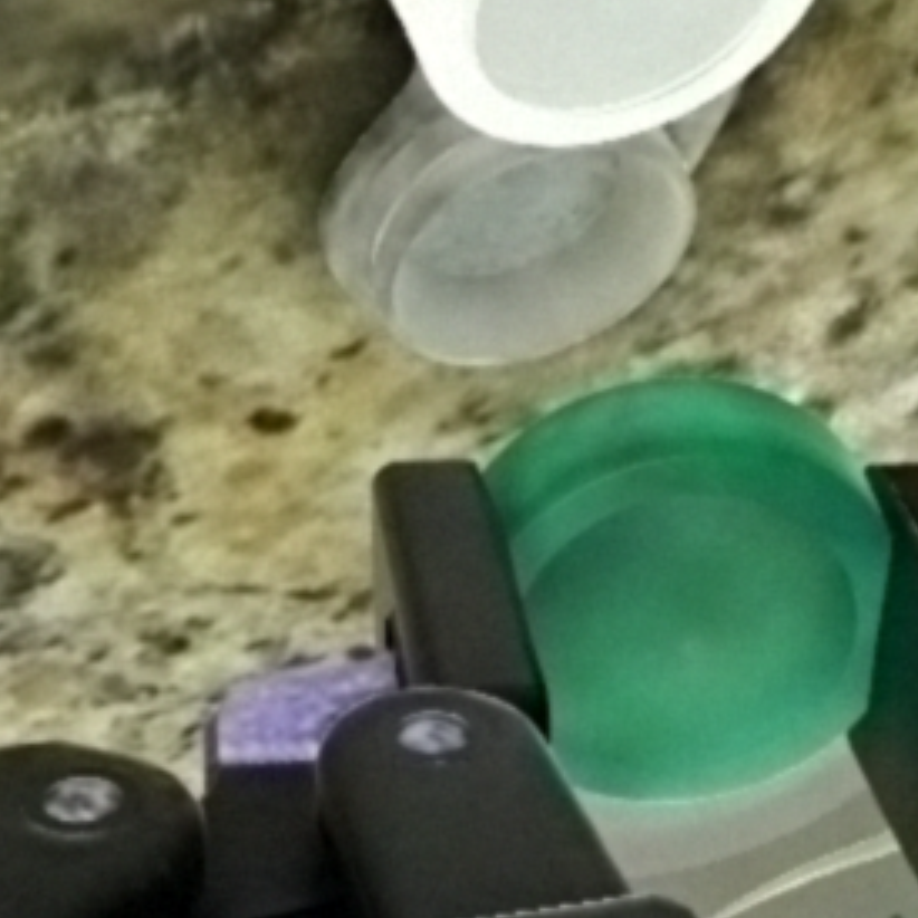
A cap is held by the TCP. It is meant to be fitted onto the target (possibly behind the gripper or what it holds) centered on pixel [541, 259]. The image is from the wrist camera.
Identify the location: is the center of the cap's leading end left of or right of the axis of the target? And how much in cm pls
0.12 cm left
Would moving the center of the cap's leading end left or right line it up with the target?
Right
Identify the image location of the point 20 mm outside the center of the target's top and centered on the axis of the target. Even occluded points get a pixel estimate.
[634, 459]
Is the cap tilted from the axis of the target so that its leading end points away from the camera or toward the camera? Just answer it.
Away
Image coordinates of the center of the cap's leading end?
[661, 557]
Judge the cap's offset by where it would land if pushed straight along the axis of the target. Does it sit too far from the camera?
No.
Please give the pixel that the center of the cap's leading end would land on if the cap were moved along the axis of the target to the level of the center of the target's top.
[523, 256]
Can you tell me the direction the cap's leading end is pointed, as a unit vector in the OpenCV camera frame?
[-0.04, -0.47, 0.88]
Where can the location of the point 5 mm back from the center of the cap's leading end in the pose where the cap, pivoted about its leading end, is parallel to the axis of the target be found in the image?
[688, 615]
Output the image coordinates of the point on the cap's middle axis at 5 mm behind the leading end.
[674, 600]
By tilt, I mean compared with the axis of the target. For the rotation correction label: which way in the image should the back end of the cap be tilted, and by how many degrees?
Right, 5°
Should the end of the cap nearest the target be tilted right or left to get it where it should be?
left
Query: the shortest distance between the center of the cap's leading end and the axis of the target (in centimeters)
0.19
